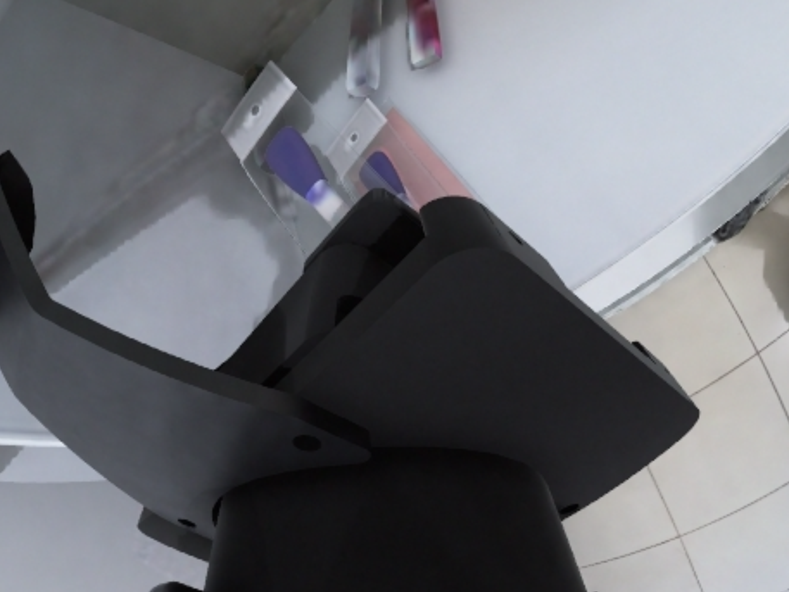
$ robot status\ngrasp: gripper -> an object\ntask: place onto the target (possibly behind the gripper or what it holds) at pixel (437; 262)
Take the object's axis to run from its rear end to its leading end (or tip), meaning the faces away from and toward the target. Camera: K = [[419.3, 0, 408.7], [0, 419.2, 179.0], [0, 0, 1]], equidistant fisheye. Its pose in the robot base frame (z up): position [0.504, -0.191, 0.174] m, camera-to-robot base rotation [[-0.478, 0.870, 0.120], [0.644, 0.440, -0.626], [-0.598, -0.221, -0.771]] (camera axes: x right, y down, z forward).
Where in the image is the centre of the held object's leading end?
(365, 239)

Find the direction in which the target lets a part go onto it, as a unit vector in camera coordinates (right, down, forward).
[0.60, 0.22, 0.77]

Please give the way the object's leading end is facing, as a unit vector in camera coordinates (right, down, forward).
[0.39, 0.11, 0.92]

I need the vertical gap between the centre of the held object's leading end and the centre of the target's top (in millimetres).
36.9 mm

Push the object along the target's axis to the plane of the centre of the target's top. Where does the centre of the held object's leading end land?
(421, 248)

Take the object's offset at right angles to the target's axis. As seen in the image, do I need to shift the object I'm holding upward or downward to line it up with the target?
downward

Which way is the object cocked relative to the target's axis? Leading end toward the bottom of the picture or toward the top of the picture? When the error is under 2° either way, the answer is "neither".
Up

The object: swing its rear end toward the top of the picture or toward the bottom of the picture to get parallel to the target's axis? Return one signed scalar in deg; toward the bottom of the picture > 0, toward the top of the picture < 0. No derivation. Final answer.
-6

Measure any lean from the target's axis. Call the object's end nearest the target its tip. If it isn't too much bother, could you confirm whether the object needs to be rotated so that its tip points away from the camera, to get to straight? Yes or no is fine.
No

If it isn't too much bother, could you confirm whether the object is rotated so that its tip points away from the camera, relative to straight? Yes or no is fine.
Yes

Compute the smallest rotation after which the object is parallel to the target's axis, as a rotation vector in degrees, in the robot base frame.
[16, 1, 0]

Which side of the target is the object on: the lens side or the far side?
the far side

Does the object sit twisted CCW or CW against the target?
It sits twisted 2° CCW.
